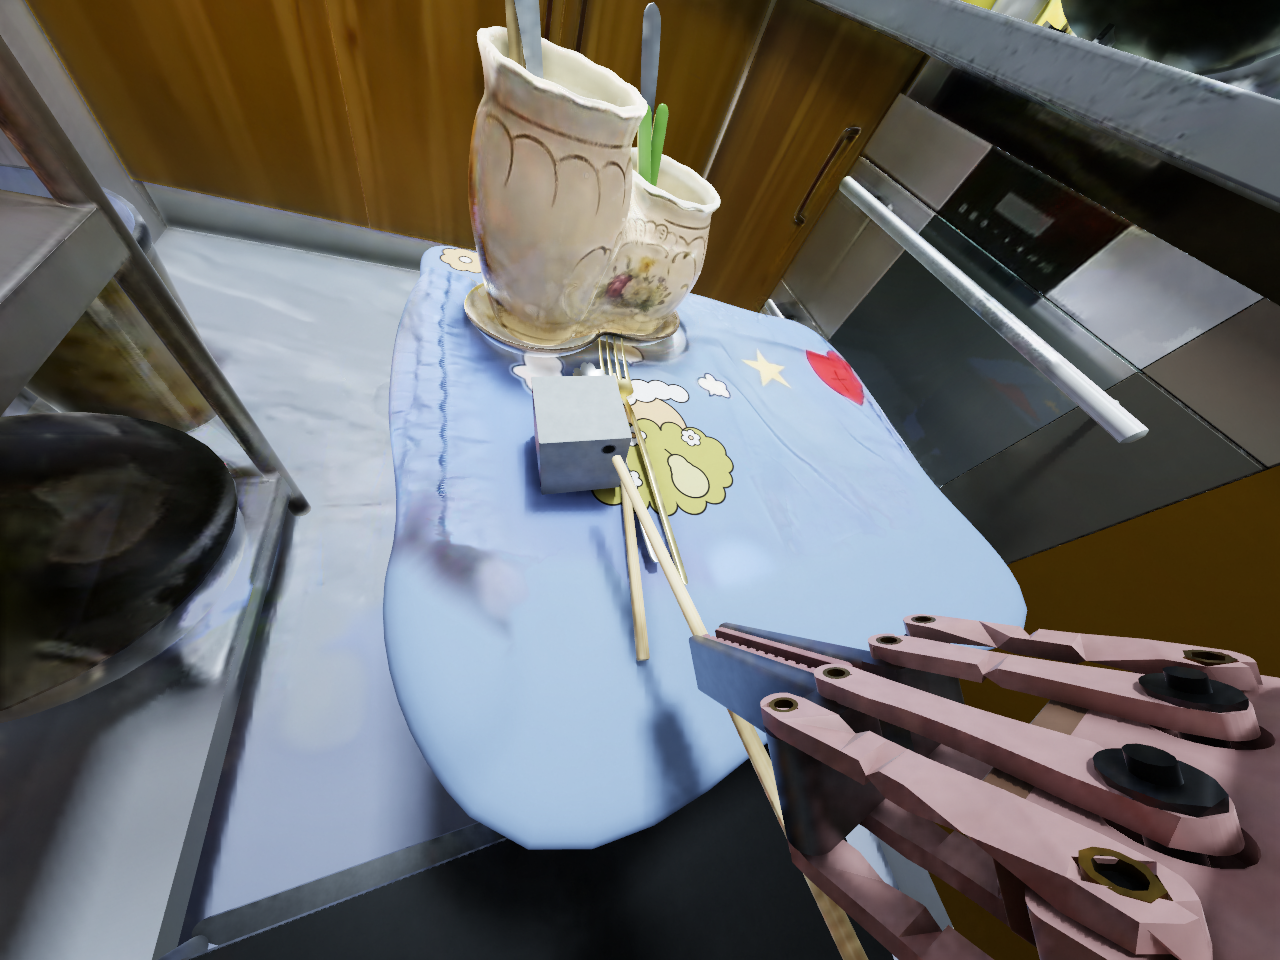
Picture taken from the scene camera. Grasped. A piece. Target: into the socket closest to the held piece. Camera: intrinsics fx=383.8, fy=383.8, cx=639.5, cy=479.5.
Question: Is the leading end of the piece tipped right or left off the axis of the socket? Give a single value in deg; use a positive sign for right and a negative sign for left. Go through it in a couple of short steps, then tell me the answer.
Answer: Leading end at (615, 457)
50 mm back along its center line: (654, 537)
If it were straight, that would be at (636, 542)
The difference has a component of 18.1 px right
At about 2.12 px/mm, that's 18.1 / 2.12 = 8.5 mm
Its tail end leans asin(8.5 / 50) = 10° that way, so its leading end points left
Answer: -10
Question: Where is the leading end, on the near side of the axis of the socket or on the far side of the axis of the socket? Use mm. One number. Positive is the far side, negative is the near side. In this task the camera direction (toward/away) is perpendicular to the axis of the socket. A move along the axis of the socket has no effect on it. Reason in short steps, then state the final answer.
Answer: Leading end at (615, 457), socket at (608, 449)
Gap along the axis ≈ 10.2 mm
Pushed straight in, it lands at (612, 442)
Its miss has a component of 5.9 px to the near side
Scale that way ≈ 1.08 px/mm
Offset = 5.9 / 1.08 = 5.5 mm
Answer: -5.5
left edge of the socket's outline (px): (602, 450)
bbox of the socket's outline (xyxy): [602, 445, 614, 453]
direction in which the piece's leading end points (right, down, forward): [-0.39, -0.78, 0.48]
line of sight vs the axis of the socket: 54°
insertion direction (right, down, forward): [-0.23, -0.83, 0.51]
